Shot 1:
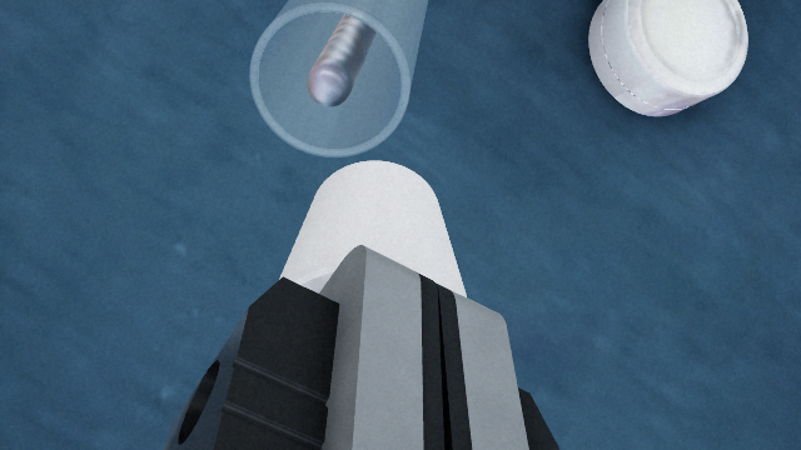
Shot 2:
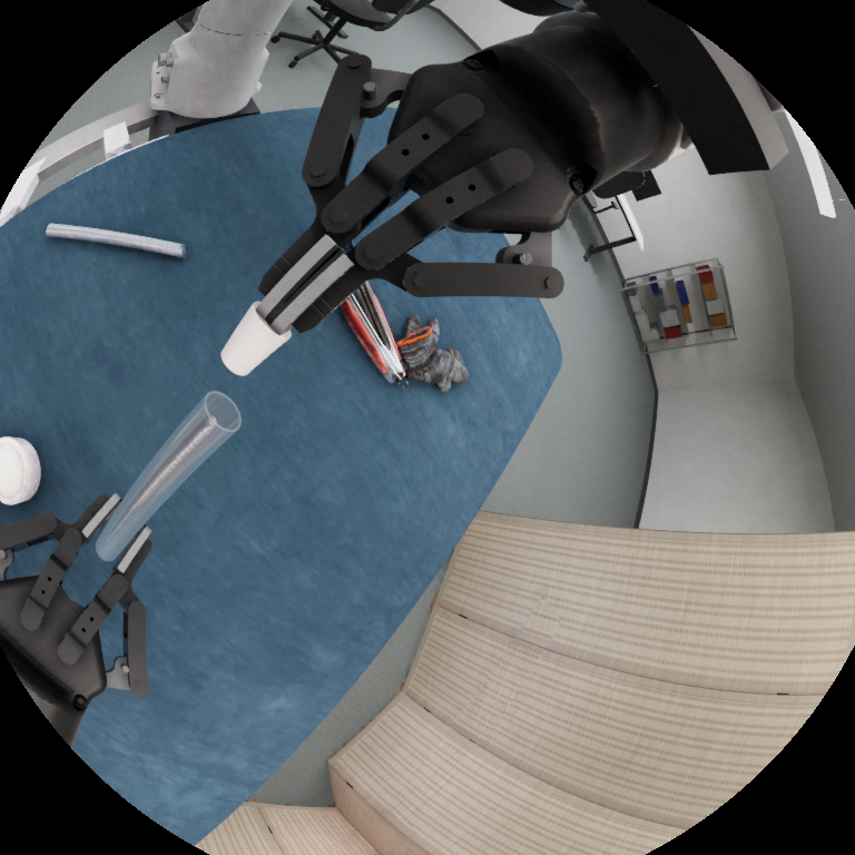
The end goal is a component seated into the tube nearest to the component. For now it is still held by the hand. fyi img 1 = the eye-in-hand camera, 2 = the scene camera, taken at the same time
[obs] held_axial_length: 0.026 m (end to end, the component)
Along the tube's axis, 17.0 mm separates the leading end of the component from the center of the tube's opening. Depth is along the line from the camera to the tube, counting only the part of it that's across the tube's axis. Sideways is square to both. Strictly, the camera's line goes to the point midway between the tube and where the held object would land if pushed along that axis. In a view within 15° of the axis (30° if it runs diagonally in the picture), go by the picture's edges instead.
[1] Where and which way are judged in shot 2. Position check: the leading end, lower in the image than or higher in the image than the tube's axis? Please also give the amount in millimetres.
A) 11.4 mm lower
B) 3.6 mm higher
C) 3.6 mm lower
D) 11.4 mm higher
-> D
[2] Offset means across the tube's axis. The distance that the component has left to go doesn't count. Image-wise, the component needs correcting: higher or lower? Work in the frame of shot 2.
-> Lower
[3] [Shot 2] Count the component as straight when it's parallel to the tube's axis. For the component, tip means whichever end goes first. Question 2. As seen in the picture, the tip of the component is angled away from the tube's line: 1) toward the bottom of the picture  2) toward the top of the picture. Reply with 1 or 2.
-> 1
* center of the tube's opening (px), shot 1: (329,84)
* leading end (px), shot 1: (376,214)
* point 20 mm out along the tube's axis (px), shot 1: (303,145)
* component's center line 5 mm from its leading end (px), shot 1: (374,237)
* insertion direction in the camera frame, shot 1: [0.07, -0.47, 0.88]
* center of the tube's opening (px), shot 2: (223,410)
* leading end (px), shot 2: (234,363)
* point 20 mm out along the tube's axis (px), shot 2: (251,383)
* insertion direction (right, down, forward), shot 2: [-0.83, 0.53, 0.18]
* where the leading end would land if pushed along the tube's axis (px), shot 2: (211,386)
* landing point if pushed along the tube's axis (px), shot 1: (387,156)
